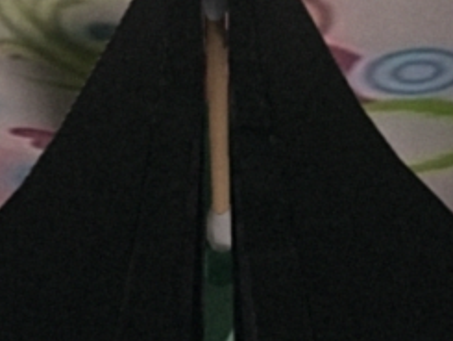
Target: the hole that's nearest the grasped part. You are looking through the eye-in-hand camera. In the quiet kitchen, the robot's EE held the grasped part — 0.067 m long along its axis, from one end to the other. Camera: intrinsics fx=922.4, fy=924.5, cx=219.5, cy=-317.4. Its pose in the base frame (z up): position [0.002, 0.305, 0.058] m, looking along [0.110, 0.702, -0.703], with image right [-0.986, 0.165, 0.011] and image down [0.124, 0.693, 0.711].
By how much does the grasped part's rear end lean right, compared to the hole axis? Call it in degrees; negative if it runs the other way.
-1
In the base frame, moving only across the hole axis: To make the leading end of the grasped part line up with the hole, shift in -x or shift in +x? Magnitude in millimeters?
0.1 mm +x
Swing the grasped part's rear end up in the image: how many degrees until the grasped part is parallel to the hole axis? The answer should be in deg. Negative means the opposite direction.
-7
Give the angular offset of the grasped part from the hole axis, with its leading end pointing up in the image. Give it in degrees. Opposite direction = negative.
-7
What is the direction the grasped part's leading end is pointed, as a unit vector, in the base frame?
[0.15, 0.98, 0.13]
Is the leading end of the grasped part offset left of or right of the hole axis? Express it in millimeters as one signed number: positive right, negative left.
0.1
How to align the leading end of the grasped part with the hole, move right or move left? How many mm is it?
0.1 mm left
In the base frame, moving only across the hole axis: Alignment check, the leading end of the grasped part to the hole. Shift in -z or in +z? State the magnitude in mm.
2.4 mm +z
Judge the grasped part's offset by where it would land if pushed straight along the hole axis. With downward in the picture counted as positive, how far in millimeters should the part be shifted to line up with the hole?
+2.4 mm
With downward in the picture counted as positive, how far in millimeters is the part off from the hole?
-2.4 mm
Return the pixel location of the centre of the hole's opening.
(221, 264)
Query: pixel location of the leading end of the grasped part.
(221, 243)
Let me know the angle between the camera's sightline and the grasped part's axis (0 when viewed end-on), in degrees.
21
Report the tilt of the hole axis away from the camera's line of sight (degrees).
13
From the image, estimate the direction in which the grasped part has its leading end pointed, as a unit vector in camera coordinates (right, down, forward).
[0.01, 0.79, 0.62]
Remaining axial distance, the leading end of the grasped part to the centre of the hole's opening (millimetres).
Unclear from nearly end-on: probably 0 to 9 mm. A side view would settle it.
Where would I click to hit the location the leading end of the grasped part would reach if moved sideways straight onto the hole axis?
(221, 263)
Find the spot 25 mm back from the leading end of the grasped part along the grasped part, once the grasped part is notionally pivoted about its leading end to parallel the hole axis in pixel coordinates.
(223, 186)
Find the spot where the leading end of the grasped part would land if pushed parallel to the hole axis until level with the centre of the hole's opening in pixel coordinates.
(221, 244)
